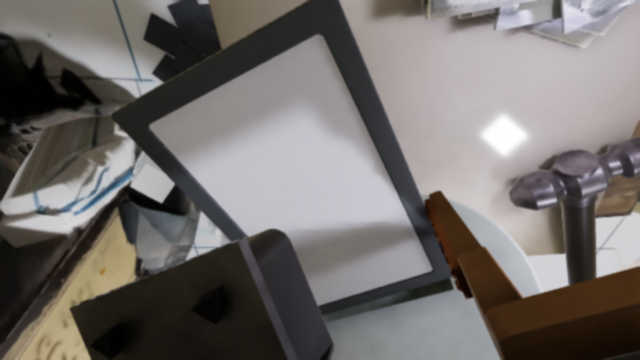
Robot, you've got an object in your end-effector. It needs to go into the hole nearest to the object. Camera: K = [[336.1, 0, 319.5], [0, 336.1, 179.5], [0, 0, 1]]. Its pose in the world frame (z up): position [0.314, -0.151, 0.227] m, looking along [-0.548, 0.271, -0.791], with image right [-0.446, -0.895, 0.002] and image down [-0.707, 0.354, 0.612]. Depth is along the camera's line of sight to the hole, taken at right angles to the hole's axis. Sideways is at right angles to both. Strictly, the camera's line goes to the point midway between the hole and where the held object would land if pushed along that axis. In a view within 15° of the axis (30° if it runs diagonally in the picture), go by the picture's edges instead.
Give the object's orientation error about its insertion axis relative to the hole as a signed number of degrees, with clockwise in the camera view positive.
-2°
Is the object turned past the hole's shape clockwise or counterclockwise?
counterclockwise
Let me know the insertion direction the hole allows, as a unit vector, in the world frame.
[-1.00, 0.00, 0.00]
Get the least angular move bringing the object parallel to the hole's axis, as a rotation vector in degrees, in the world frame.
[0, 0, 0]
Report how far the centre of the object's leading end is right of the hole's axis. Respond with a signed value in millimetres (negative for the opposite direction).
3.9
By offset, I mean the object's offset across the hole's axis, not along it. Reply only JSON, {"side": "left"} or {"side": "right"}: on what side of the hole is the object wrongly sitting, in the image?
{"side": "right"}
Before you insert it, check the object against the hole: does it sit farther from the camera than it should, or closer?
Closer
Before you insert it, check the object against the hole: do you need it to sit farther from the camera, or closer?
Farther
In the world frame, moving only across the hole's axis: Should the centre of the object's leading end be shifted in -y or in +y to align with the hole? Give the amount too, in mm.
+y, 4.5 mm
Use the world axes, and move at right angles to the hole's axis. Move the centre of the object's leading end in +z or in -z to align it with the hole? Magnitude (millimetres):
-z, 0.6 mm
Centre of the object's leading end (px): (375, 297)
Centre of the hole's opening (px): (368, 302)
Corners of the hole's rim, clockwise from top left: (297, 313), (447, 272), (454, 289), (296, 330)
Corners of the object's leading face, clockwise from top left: (308, 314), (450, 271), (453, 277), (308, 320)
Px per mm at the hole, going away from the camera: 2.0
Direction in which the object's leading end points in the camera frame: [0.45, 0.71, 0.54]
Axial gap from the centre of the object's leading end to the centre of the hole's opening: 3.5 mm
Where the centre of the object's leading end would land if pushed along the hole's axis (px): (378, 301)
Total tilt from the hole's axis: 0°
